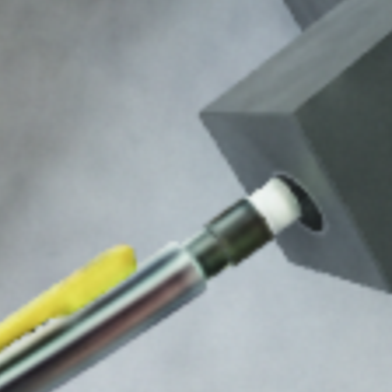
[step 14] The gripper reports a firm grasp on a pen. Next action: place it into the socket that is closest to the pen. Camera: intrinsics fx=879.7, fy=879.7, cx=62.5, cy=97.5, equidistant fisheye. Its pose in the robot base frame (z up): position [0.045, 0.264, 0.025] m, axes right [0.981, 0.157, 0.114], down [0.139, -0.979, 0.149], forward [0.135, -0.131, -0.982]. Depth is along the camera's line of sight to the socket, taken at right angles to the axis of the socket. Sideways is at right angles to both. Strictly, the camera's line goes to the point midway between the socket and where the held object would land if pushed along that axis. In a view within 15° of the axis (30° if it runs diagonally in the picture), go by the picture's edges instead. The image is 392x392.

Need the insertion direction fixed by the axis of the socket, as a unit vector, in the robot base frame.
[0.73, 0.65, -0.21]

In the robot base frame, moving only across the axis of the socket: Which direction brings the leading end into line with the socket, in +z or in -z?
-z

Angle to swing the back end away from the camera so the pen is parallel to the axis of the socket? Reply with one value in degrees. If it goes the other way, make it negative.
-6

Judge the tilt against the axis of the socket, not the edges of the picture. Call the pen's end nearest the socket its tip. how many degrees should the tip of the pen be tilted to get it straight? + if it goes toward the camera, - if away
-6°

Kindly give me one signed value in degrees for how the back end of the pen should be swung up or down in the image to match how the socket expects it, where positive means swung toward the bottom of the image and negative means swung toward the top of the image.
+4°

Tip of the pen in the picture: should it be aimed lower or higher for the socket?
higher

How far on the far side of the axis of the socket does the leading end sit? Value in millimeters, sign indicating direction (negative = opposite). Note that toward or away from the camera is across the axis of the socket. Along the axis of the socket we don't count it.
-3.6

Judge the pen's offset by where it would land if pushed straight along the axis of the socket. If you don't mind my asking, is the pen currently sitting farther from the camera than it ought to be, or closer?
closer

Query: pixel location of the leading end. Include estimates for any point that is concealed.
(289, 196)

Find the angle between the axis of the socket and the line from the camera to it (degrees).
69 deg

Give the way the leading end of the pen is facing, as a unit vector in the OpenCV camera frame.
[0.84, -0.54, 0.10]

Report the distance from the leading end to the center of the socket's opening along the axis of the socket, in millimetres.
1.8 mm

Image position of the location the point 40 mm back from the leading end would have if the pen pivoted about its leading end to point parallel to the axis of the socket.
(54, 380)

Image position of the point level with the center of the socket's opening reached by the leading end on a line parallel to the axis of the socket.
(298, 188)

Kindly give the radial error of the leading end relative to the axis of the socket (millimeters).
4.0 mm
